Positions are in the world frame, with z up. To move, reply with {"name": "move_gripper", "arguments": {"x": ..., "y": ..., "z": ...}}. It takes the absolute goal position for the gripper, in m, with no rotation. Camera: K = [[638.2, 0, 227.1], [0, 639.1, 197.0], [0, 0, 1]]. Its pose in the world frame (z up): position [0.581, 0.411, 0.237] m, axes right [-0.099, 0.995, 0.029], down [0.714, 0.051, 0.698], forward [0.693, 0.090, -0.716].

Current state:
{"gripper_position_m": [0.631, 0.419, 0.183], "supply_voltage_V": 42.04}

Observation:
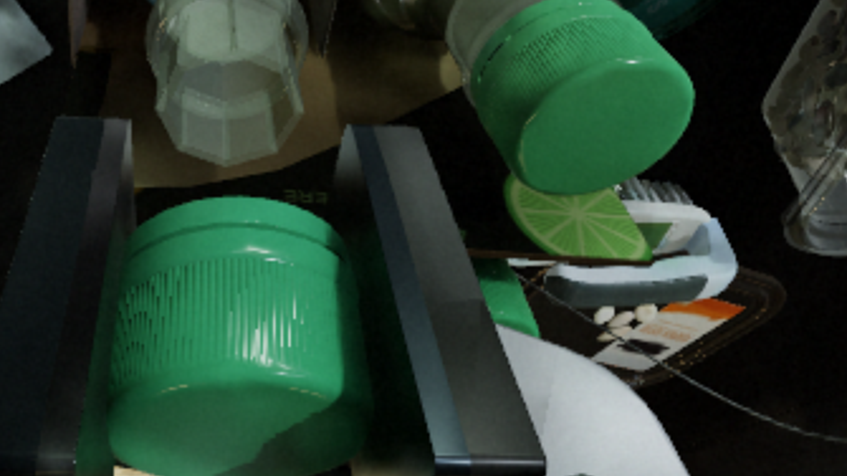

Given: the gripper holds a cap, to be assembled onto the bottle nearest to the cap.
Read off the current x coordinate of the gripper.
0.631 m
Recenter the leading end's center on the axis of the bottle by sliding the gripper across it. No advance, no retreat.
{"name": "move_gripper", "arguments": {"x": 0.631, "y": 0.420, "z": 0.183}}
